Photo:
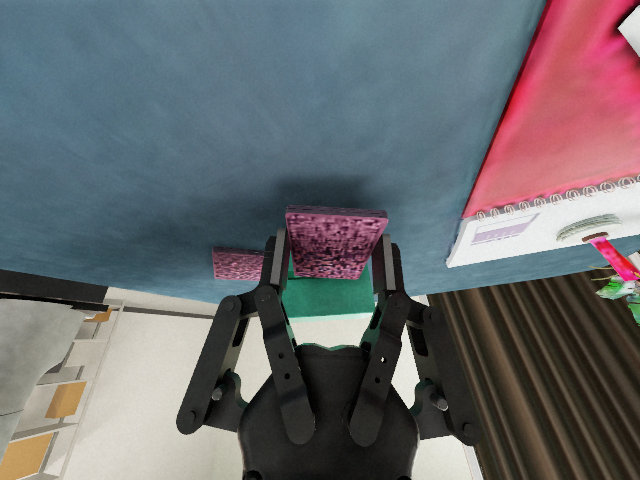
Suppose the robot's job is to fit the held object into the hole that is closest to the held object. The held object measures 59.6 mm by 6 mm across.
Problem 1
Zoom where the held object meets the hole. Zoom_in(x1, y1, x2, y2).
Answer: zoom_in(260, 180, 400, 320)
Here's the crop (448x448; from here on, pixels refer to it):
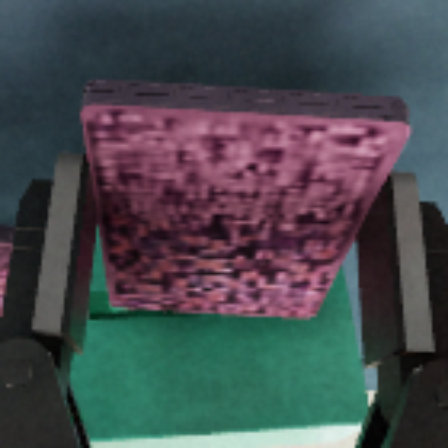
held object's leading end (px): (212, 304)
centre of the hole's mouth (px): (187, 301)
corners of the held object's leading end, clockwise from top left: (113, 289), (310, 299), (312, 318), (111, 308)
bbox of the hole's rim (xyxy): [85, 283, 287, 320]
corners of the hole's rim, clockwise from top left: (85, 291), (283, 283), (287, 311), (85, 320)
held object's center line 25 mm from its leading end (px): (219, 265)
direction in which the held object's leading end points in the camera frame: [-0.04, 0.55, 0.84]
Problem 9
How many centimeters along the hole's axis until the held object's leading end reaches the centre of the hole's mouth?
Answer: Hard to tell at this size: about 0.40 to 2.60 cm. A closer look would help.
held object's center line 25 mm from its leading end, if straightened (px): (223, 273)
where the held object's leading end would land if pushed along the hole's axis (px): (207, 316)
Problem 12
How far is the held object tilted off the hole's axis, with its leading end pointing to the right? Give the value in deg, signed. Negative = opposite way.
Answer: 3.8
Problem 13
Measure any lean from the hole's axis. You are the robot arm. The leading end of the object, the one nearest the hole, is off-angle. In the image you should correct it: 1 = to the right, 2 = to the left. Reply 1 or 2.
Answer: 2
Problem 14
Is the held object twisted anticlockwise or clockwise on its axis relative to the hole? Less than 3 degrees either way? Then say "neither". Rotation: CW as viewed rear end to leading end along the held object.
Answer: clockwise
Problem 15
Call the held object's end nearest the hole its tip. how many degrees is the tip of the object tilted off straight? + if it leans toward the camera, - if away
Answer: +4.3°
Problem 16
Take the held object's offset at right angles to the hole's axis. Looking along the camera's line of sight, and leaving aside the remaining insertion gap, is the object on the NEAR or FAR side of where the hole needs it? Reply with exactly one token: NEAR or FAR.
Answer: NEAR
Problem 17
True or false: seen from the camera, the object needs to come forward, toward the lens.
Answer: False
